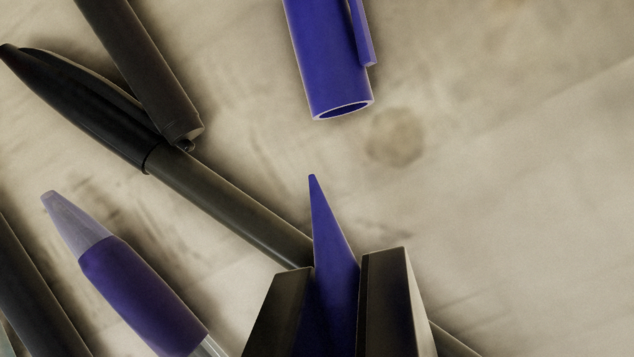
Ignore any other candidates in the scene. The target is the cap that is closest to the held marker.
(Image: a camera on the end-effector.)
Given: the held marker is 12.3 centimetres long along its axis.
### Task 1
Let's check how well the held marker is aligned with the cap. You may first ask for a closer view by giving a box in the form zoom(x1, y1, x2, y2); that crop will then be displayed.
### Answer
zoom(130, 57, 430, 357)
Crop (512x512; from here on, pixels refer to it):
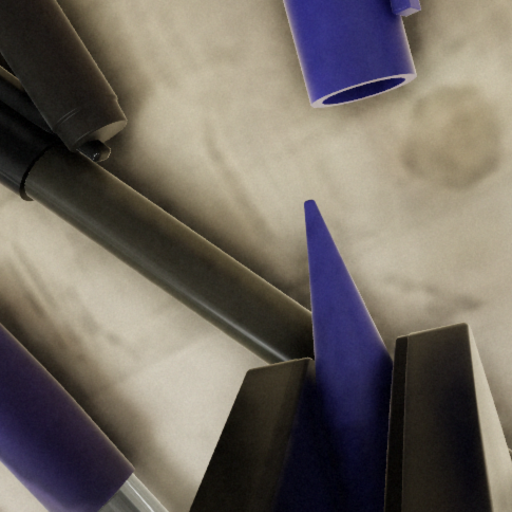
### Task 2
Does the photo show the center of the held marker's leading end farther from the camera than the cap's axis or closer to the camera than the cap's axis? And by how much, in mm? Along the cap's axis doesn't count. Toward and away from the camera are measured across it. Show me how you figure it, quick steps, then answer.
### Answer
Leading end at (308, 200), cap at (363, 91)
Gap along the axis ≈ 9.8 mm
Pushed straight in, it lands at (282, 101)
Its miss has a component of 12.3 px closer to the camera
Scale that way ≈ 1.52 px/mm
Offset = 12.3 / 1.52 = 8.1 mm
Final answer: 8.1 mm closer
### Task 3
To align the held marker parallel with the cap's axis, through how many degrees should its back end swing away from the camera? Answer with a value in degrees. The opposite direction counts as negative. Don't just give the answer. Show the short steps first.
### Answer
Leading end at (308, 200)
20 mm back along its center line: (363, 406)
If it were straight, that would be at (362, 400)
The difference has a component of 8.1 px closer to the camera
At about 3.84 px/mm, that's 8.1 / 3.84 = 2.1 mm
Its back end leans asin(2.1 / 20) = 6° that way, so its leading end points farther from the camera
Final answer: 6
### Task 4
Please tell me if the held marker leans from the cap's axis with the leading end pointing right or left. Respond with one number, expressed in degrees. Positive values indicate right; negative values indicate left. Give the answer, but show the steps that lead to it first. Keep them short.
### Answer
Leading end at (308, 200)
20 mm back along its center line: (363, 406)
If it were straight, that would be at (362, 400)
The difference has a component of 1.4 px right
At about 10.51 px/mm, that's 1.4 / 10.51 = 0.1 mm
Its back end leans asin(0.1 / 20) = 0° that way
Final answer: 0
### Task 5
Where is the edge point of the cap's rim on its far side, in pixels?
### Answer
(362, 97)
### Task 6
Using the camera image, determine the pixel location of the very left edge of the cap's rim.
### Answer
(321, 103)
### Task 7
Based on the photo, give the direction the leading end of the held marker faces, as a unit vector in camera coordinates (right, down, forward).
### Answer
[-0.26, -0.96, 0.08]
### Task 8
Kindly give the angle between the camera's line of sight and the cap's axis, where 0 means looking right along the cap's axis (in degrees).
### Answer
82
